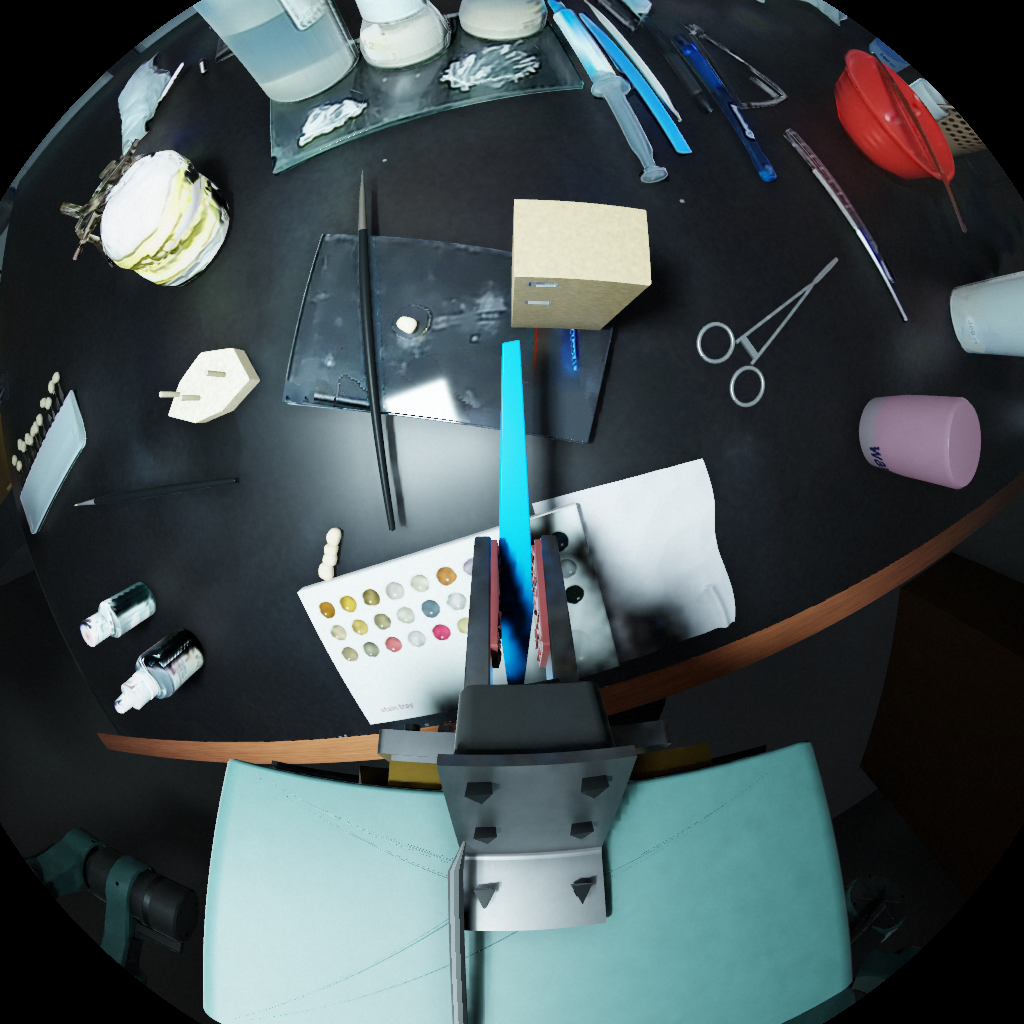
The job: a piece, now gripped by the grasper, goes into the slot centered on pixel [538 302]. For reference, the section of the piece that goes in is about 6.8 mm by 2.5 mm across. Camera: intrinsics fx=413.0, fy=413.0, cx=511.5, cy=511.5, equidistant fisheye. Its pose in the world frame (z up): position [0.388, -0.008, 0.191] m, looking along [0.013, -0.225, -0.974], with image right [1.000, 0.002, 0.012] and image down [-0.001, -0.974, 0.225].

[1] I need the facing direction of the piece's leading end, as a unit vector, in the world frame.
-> [-0.02, 1.00, -0.01]
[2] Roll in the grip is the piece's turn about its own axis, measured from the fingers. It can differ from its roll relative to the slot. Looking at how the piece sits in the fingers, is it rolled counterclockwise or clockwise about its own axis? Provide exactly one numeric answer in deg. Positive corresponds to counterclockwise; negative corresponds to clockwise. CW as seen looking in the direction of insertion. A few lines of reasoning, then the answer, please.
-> Across its leading end, its midline runs from [502, 340] to [520, 340]
Square in the fingers, that would run from [502, 340] to [520, 340]
So it's rolled about 0°
=> 0
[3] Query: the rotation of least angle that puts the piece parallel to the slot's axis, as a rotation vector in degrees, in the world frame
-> [1, 0, -1]
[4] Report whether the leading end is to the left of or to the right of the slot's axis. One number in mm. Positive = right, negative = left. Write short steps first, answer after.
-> Leading end at [511, 340], slot at [538, 302]
Gap along the axis ≈ 13.3 mm
Pushed straight in, it lands at [511, 303]
Its miss has a component of 27.0 px left
Scale that way ≈ 2.96 px/mm
Offset = 27.0 / 2.96 = 9.1 mm
=> -9.1
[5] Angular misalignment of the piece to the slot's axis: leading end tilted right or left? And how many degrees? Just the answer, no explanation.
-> 1° left
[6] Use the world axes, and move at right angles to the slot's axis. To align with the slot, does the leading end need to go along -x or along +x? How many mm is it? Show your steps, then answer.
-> Move right ≈ 9.1 mm, along [1.00, 0.00, 0.04]
Move to the far side ≈ -1.5 mm, along [0.04, 0.00, -1.00]
x: 9.1 × 1.0 + -1.5 × 0.04 = 9.0 mm
=> 9.0 mm +x
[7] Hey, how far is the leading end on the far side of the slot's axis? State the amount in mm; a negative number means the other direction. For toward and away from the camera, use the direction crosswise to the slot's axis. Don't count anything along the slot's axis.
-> 1.5
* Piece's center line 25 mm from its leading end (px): [512, 413]
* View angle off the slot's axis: 74°
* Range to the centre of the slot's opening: 14.5 cm
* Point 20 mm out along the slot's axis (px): [538, 359]
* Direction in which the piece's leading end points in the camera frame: [-0.02, -0.98, -0.22]
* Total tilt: 1°
